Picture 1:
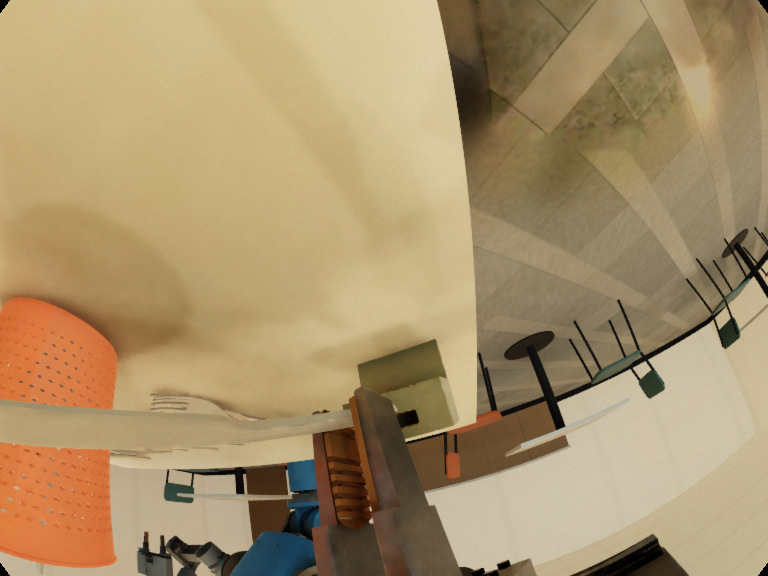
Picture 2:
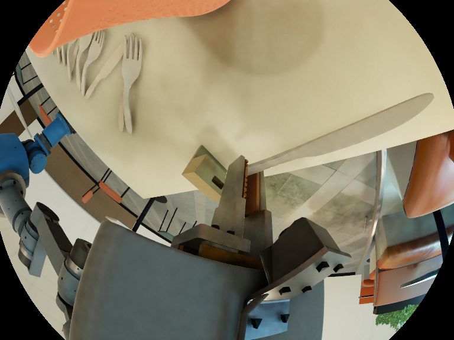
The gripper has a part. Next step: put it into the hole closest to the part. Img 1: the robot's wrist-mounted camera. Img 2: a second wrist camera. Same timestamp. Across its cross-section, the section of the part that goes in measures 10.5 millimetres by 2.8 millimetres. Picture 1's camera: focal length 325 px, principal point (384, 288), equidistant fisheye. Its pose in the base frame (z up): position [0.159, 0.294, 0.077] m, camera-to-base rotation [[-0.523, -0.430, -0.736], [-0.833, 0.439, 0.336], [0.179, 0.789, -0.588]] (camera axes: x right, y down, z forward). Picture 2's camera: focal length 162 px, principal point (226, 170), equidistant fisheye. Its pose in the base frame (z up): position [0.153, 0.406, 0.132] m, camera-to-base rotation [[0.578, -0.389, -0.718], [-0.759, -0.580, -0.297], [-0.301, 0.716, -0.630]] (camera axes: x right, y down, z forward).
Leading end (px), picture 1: (393, 409)
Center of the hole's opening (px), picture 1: (401, 420)
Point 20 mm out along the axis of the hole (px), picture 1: (388, 423)
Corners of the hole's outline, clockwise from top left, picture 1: (384, 417), (415, 408), (419, 423), (388, 431)
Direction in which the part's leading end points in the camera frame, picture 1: [0.47, 0.24, 0.85]
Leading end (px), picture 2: (226, 178)
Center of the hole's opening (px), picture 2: (218, 182)
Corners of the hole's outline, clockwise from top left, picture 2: (214, 175), (224, 184), (221, 189), (211, 180)
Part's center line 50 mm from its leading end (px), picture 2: (262, 165)
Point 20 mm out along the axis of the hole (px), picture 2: (231, 181)
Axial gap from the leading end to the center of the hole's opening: 9.1 mm
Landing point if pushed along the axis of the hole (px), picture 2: (220, 178)
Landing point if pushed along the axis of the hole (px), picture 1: (399, 409)
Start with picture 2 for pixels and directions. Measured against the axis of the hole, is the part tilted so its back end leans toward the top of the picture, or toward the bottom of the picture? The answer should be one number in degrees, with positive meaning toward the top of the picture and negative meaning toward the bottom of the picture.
7.2
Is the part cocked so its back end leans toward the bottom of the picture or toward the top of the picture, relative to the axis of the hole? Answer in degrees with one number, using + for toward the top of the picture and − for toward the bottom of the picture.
7.2
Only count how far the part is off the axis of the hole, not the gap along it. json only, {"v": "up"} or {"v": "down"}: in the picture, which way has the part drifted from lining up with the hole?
{"v": "up"}
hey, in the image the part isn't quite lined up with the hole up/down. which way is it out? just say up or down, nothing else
up
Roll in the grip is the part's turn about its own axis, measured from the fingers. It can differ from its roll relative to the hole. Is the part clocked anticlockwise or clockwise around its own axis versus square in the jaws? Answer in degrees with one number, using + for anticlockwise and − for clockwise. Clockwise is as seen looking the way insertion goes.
8.0
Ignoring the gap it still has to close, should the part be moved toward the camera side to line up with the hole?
Yes
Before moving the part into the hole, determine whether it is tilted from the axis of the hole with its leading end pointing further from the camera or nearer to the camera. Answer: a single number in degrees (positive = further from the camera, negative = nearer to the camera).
8.6
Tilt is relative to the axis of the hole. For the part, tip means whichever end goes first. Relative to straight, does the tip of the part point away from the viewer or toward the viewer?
away
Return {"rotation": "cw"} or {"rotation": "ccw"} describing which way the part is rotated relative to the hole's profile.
{"rotation": "ccw"}
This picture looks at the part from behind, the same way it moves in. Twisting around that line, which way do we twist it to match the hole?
Clockwise.
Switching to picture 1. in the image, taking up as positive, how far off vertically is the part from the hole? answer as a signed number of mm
+5.1 mm
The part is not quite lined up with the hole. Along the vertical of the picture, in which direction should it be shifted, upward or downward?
Downward
